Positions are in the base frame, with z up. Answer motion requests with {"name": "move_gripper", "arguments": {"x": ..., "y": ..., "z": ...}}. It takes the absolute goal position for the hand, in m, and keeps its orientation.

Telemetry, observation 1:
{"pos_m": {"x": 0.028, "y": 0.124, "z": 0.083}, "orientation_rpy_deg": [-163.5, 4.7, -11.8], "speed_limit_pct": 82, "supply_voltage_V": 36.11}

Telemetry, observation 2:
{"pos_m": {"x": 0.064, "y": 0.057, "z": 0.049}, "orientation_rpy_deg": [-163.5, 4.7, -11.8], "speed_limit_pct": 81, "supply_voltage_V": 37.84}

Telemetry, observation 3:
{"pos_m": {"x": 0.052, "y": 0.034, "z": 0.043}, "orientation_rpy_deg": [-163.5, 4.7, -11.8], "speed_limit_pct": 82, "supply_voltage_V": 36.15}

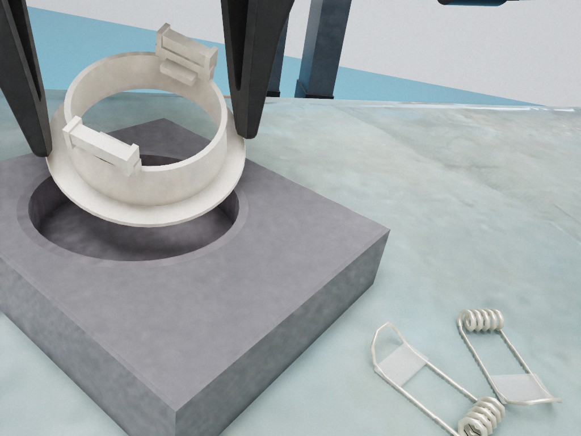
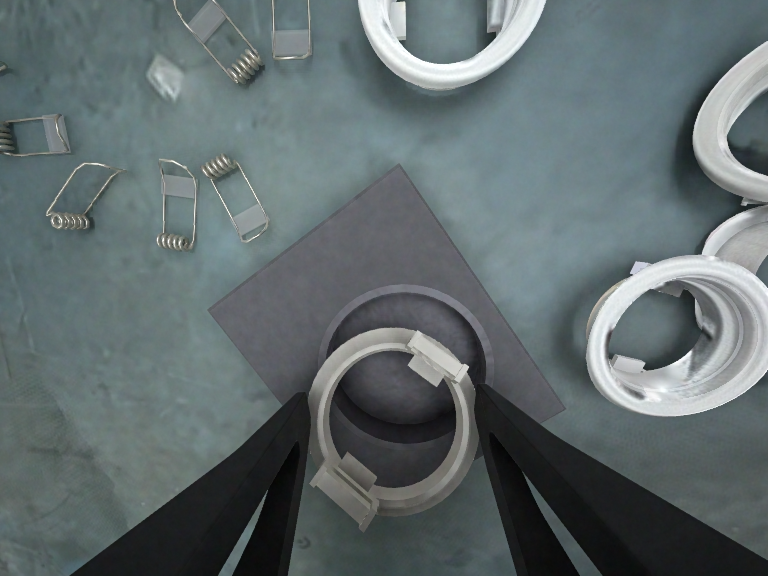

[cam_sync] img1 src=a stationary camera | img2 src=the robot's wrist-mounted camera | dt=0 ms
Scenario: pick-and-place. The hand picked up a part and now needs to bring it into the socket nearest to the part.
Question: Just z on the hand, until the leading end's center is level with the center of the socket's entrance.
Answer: {"name": "move_gripper", "arguments": {"x": 0.052, "y": 0.034, "z": 0.028}}
